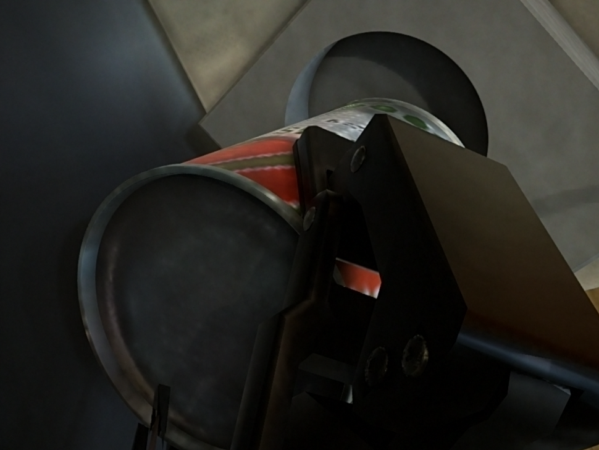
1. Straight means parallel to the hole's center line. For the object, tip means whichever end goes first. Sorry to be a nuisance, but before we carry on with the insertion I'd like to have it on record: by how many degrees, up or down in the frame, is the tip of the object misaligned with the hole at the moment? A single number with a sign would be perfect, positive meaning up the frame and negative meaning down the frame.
-7°
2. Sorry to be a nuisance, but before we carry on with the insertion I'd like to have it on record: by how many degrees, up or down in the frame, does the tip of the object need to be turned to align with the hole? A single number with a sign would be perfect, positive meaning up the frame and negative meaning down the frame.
+7°
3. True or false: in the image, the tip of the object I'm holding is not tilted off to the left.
True
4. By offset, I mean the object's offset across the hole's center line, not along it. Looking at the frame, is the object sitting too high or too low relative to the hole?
Too low
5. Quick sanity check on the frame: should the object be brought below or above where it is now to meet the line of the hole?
Above
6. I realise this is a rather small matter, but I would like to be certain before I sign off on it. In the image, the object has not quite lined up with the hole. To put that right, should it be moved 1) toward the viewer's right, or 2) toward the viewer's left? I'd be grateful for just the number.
2
